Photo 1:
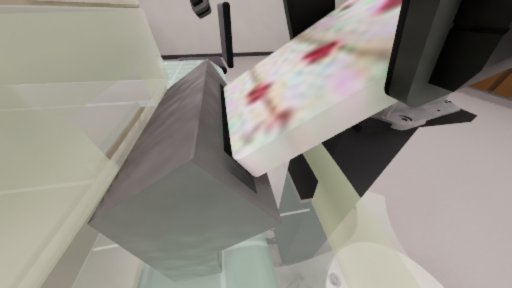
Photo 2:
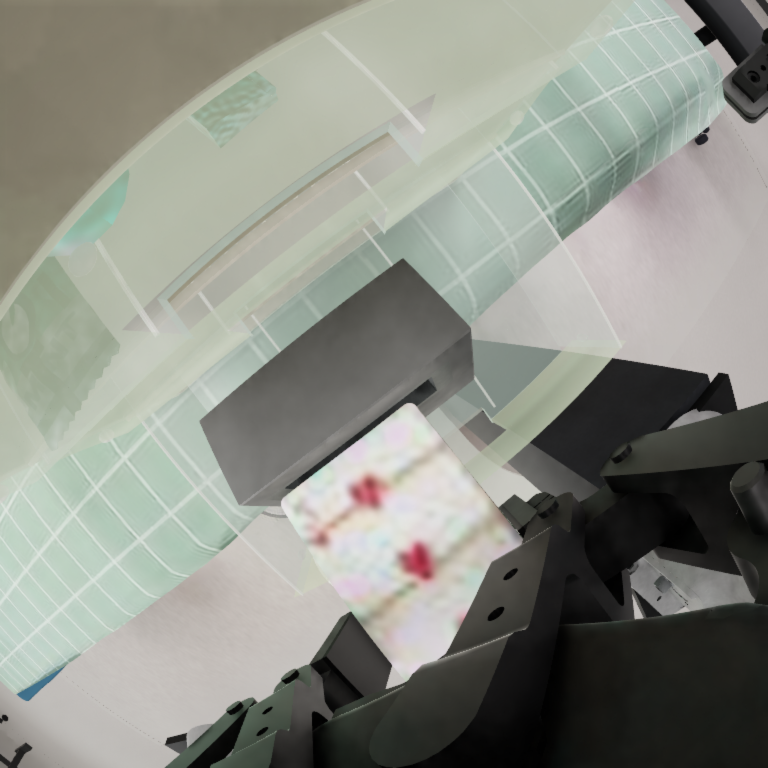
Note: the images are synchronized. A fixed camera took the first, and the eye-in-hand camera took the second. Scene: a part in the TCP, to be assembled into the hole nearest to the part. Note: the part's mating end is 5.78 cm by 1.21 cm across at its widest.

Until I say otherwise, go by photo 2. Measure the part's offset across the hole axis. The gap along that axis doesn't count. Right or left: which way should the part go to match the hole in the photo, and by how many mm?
Right, 7.8 mm
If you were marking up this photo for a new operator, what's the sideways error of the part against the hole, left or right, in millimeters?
Left, 7.8 mm
